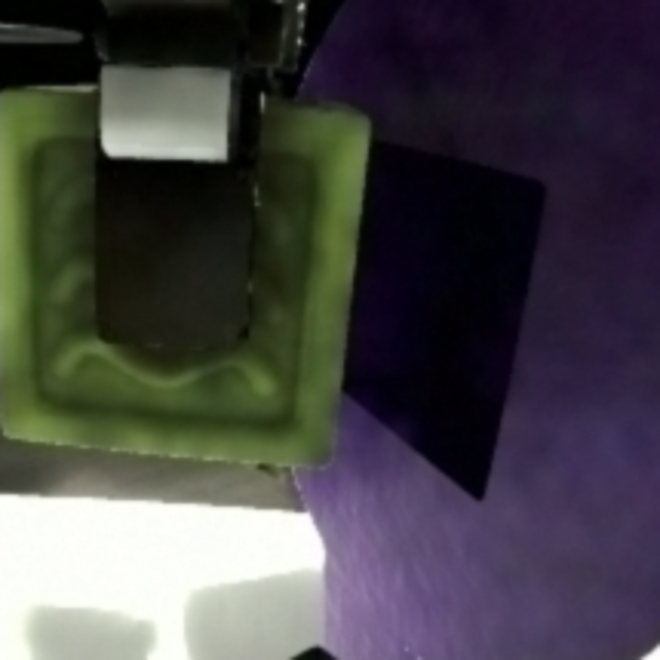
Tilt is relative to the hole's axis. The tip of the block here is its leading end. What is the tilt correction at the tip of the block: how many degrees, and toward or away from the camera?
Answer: 25° away from the camera

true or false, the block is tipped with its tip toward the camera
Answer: true

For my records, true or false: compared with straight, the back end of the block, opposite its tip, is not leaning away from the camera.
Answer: False

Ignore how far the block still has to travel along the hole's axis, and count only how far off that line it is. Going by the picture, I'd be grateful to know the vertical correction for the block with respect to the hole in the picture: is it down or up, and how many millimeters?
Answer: Down, 8 mm

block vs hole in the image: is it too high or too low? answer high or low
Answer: high

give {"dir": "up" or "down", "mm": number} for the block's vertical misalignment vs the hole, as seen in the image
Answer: {"dir": "up", "mm": 8}

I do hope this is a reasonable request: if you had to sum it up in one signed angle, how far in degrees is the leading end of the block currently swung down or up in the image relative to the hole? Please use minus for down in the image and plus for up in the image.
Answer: -6°

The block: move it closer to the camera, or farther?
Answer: Closer

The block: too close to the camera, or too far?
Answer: Too far

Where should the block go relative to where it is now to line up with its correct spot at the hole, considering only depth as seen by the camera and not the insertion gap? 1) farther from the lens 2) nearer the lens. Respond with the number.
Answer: 2
